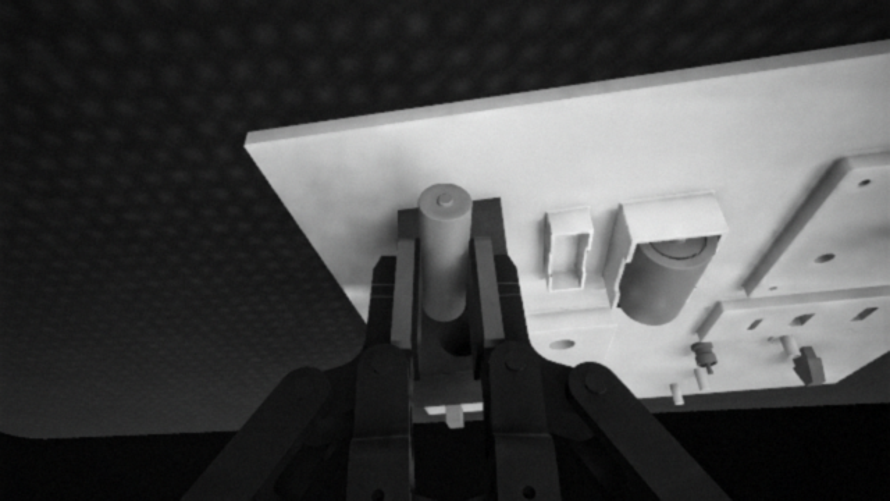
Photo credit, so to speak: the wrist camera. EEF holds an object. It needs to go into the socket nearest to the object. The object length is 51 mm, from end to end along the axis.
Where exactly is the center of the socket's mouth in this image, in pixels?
(462,332)

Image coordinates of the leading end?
(443,304)

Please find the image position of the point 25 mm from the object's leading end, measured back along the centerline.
(444,259)

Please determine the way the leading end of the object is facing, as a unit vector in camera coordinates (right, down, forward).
[-0.01, 0.65, 0.76]

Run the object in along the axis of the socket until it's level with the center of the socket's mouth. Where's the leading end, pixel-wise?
(448,316)

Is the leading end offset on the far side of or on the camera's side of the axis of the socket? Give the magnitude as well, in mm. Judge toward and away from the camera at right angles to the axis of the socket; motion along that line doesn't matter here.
8 mm to the far side

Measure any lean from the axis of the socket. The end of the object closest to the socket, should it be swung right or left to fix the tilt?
It should be swung right.

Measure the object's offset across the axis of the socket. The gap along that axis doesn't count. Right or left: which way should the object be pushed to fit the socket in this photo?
It should be pushed to the right.

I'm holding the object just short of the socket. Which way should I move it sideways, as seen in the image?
Right.

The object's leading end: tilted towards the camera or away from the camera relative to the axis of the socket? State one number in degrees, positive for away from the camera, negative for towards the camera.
-5

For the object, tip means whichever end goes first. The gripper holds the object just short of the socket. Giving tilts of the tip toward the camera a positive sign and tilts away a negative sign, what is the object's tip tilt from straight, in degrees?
+5°
